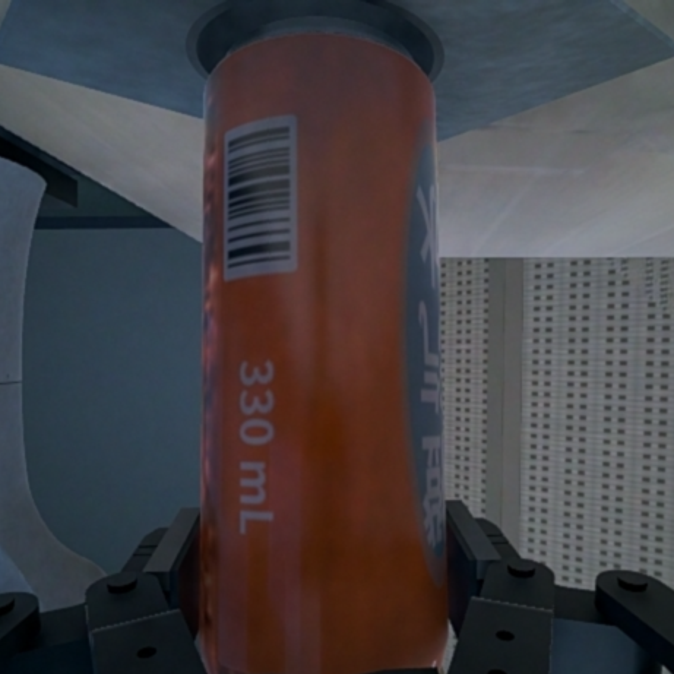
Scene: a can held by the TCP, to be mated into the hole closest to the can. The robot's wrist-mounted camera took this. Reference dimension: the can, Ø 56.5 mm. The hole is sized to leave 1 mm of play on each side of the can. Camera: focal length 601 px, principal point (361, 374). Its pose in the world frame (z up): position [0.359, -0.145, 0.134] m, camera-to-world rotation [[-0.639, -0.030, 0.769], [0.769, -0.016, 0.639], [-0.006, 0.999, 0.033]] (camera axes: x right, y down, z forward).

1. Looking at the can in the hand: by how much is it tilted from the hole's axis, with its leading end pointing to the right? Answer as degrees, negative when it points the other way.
-1

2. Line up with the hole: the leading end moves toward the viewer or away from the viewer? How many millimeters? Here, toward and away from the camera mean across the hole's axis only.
Away, 0.5 mm

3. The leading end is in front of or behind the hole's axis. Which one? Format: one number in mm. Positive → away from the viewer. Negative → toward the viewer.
-0.5

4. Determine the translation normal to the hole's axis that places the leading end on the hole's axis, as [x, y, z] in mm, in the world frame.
[0.9, -0.5, 0.0]

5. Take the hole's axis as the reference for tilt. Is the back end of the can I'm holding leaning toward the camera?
Yes.

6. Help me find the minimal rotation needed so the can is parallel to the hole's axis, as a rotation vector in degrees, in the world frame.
[-3, 6, 0]

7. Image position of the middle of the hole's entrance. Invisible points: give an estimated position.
(316, 64)

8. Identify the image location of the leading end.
(320, 79)

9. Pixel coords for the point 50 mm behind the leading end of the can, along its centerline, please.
(322, 276)

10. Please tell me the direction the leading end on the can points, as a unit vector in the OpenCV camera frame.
[-0.01, -1.00, 0.08]

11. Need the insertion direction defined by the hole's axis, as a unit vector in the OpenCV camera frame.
[0.01, -1.00, -0.03]

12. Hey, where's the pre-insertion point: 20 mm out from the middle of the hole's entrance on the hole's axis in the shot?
(316, 144)

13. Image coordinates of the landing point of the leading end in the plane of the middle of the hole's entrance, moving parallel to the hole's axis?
(320, 63)
